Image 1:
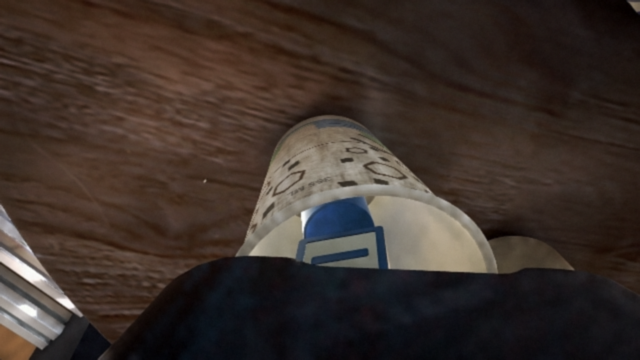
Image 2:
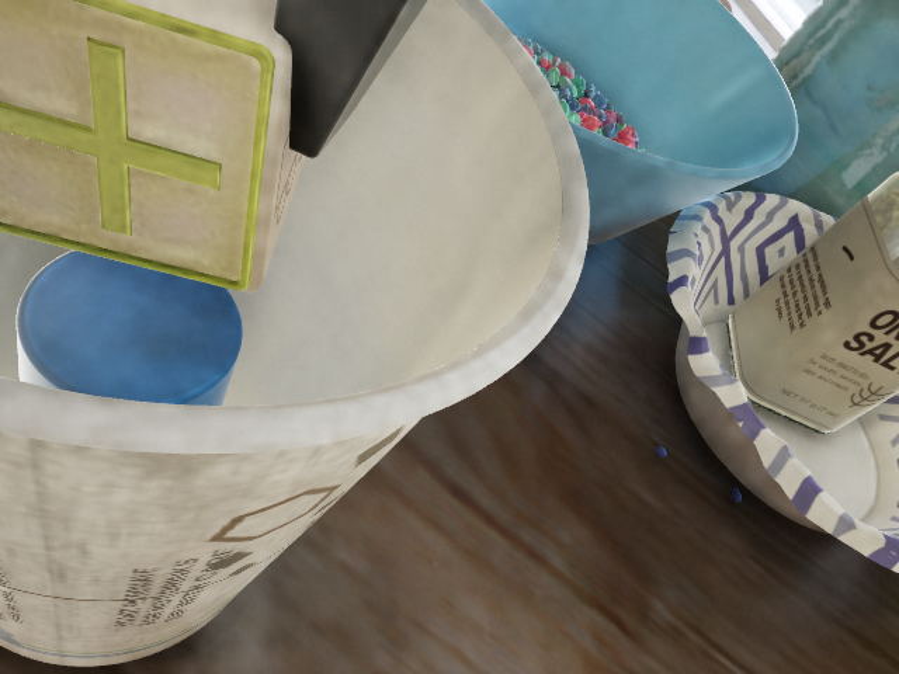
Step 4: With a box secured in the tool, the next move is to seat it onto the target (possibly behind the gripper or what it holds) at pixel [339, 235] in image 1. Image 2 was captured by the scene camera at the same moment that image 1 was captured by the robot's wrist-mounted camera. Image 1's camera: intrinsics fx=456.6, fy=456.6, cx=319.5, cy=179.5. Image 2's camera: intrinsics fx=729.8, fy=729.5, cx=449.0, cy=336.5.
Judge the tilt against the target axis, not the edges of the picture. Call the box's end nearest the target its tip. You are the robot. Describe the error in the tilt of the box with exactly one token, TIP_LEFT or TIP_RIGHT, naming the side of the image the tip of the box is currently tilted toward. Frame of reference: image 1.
TIP_RIGHT
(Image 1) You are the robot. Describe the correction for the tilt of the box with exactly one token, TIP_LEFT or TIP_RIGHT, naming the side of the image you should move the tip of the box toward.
TIP_LEFT
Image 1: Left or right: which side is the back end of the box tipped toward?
Left
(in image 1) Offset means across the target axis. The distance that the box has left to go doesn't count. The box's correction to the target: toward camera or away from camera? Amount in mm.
Away from camera, 2 mm.
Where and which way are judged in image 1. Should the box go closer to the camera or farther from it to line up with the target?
Farther
